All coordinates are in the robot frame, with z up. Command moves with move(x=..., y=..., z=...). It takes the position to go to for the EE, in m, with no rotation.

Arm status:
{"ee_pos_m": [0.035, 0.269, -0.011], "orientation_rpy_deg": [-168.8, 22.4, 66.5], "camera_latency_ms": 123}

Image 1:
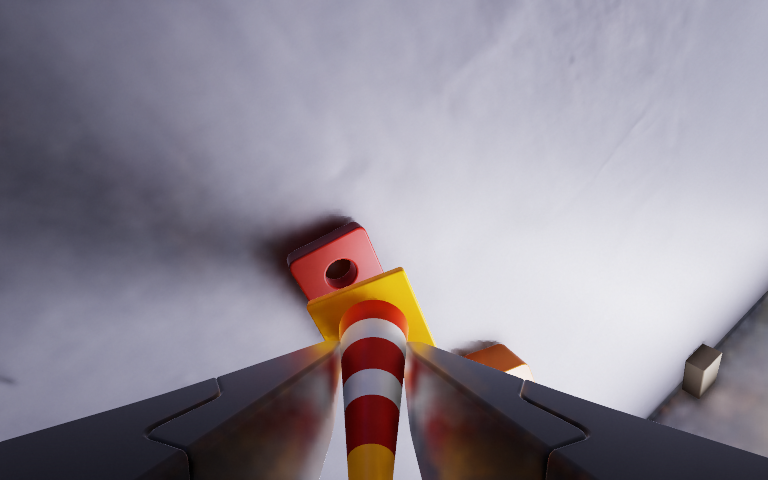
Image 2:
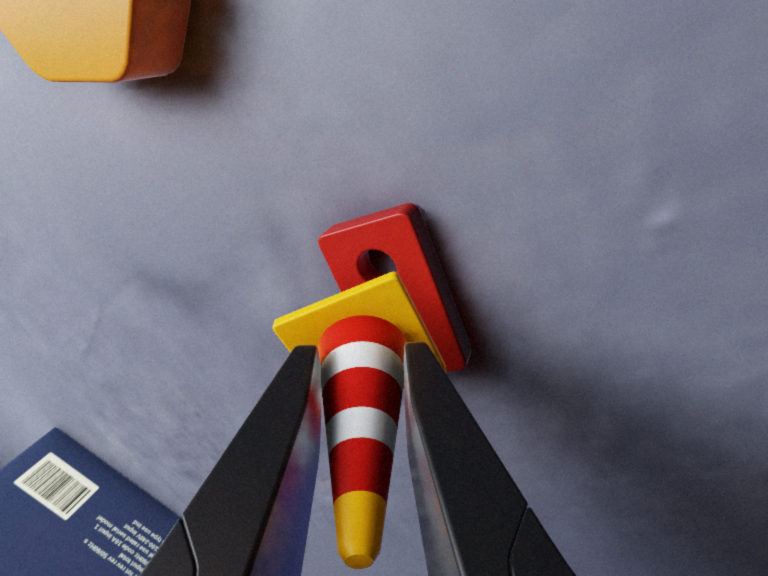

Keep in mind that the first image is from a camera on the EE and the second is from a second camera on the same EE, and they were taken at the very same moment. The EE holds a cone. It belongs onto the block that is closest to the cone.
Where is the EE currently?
[0.035, 0.269, -0.011]
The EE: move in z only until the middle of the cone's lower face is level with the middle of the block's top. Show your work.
Now at [0.035, 0.269, -0.011]
Move by [0.000, 0.000, -0.016]
x: 0.035 + 0.000 = 0.035
y: 0.269 + 0.000 = 0.269
z: -0.011 - 0.016 = -0.027
So: move(x=0.035, y=0.269, z=-0.027)
